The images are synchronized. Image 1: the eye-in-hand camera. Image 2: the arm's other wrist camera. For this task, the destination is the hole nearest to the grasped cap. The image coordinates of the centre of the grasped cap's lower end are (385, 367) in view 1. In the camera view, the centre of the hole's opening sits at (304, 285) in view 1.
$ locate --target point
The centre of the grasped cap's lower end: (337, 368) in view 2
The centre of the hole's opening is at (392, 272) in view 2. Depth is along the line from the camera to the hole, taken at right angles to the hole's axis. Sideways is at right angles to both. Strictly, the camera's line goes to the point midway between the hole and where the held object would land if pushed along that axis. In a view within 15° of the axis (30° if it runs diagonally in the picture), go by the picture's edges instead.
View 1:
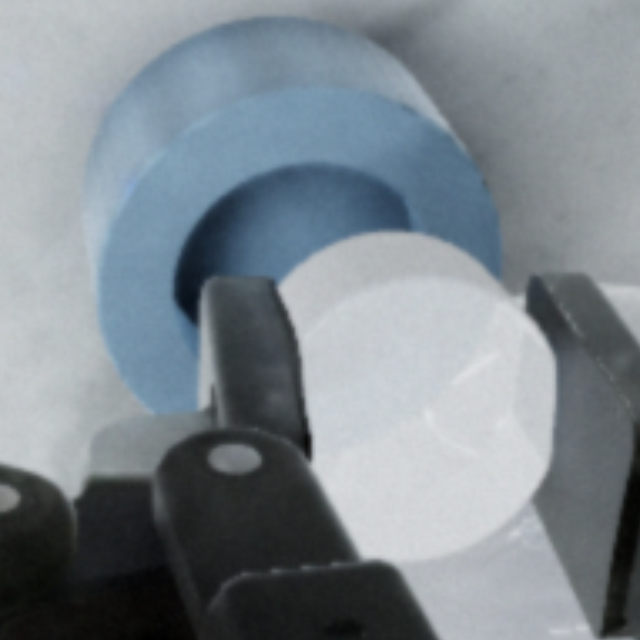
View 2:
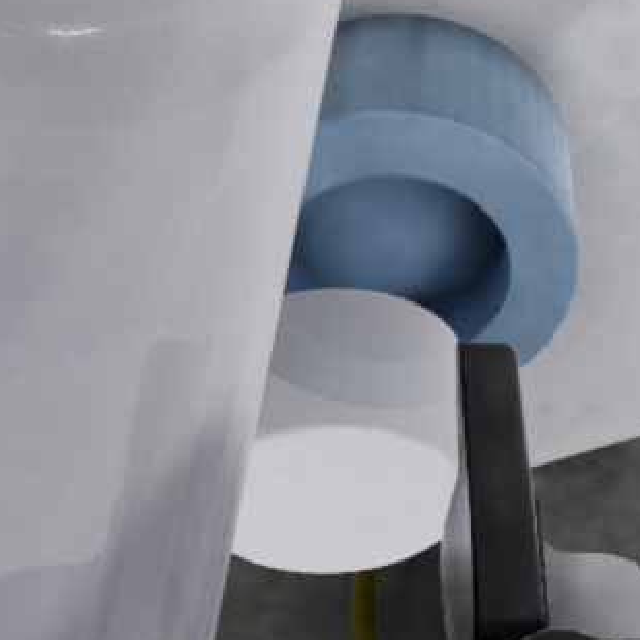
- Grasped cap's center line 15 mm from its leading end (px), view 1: (412, 414)
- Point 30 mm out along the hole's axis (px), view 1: (358, 421)
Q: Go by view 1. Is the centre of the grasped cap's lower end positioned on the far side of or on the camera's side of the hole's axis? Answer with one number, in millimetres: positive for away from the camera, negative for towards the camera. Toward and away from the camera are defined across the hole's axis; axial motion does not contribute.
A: 2.6
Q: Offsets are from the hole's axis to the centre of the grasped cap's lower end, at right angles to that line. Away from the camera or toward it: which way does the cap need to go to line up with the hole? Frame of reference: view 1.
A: toward
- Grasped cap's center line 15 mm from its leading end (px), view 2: (332, 484)
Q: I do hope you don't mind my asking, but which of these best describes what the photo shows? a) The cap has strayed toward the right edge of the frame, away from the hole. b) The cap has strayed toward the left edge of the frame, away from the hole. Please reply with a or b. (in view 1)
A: a
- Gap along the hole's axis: 18.9 mm
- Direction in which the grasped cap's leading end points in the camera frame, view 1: [-0.01, -0.13, 0.99]
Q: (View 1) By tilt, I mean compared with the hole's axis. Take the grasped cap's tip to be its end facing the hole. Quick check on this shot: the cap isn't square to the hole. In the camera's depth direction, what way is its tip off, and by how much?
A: Away from the camera, 12.5°
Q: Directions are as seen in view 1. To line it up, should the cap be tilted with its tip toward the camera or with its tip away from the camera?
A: Tilt it 12.5° with its tip toward the camera.
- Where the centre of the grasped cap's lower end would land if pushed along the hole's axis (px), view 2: (350, 267)
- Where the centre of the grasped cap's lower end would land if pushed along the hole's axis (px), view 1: (349, 287)
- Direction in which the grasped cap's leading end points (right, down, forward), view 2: [-0.10, -0.67, 0.73]
